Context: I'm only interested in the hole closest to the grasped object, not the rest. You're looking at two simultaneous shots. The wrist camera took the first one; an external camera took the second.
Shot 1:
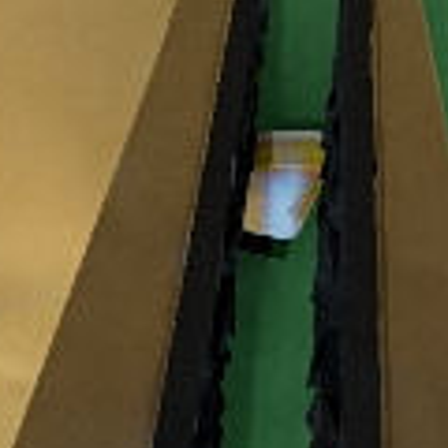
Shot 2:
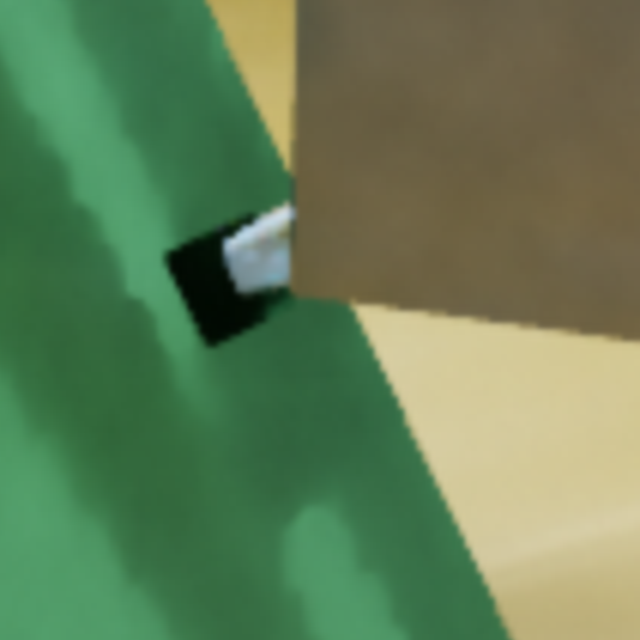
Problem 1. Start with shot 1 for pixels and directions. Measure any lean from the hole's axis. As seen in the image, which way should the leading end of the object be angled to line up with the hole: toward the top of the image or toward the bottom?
top
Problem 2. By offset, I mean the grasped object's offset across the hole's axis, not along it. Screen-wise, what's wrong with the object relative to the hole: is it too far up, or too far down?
It's too far down on the screen.
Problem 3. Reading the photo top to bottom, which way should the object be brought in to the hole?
Toward the top
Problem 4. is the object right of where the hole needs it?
yes
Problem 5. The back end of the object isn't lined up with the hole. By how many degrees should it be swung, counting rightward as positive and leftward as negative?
+6.1°
